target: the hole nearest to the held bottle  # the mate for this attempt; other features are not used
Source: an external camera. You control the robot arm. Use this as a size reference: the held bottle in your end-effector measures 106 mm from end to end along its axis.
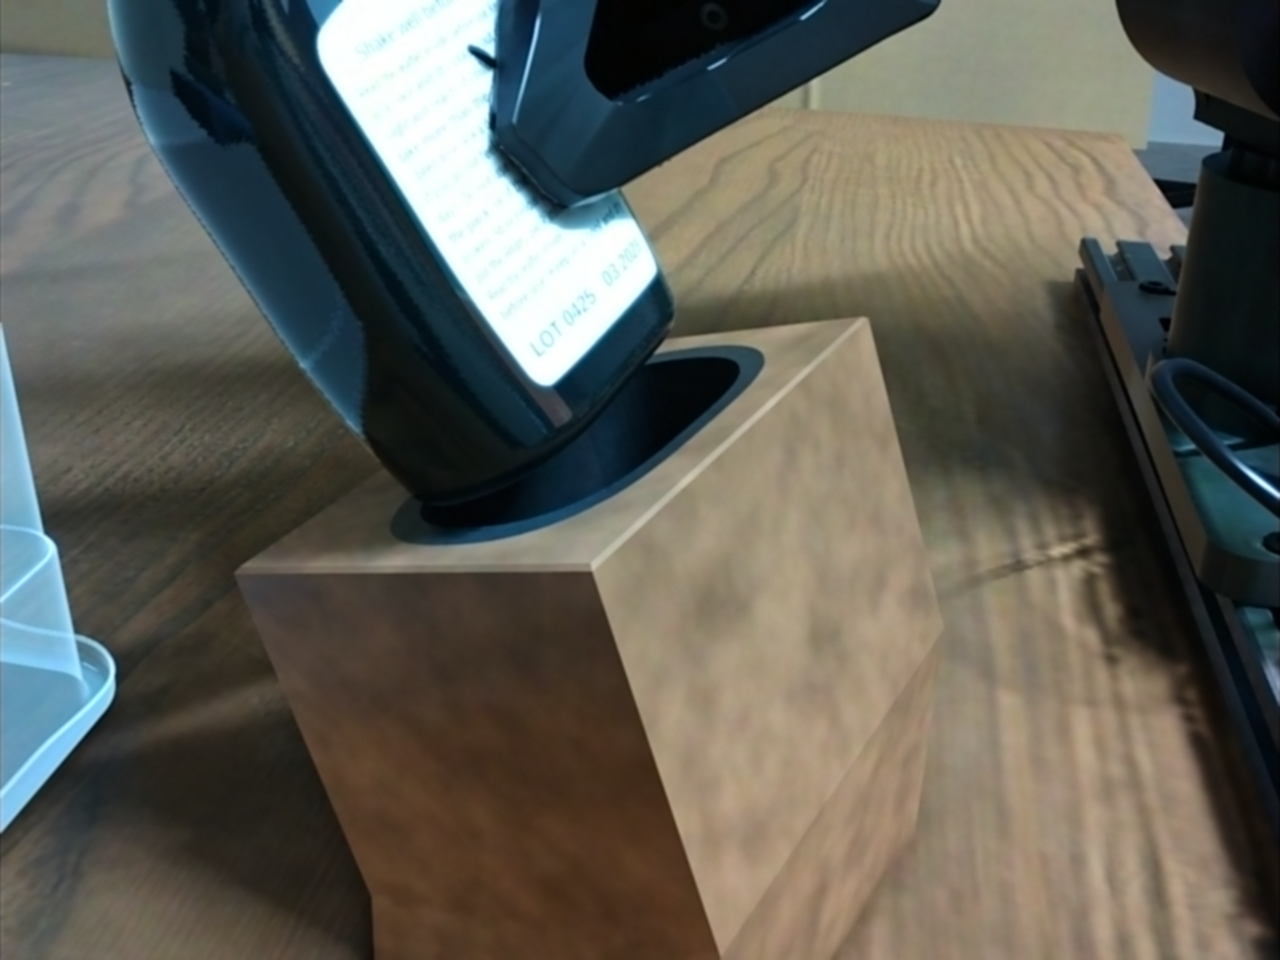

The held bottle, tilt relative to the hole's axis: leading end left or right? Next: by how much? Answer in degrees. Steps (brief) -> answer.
Leading end at (558, 409)
50 mm back along its center line: (347, 87)
If it were straight, that would be at (439, 44)
The difference has a component of 101.0 px left
At about 7.96 px/mm, that's 101.0 / 7.96 = 12.7 mm
Its back end leans asin(12.7 / 50) = 15° that way, so its leading end points right
So: Right, 15°

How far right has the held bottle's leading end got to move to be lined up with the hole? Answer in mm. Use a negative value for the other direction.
+2.6

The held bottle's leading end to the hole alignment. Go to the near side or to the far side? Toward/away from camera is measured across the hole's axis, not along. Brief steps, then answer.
Leading end at (558, 409), hole at (586, 434)
Gap along the axis ≈ 6.1 mm
Pushed straight in, it lands at (572, 450)
Its miss has a component of 10.5 px to the near side
Scale that way ≈ 2.16 px/mm
Offset = 10.5 / 2.16 = 4.9 mm
So: Far side

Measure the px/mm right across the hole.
7.1
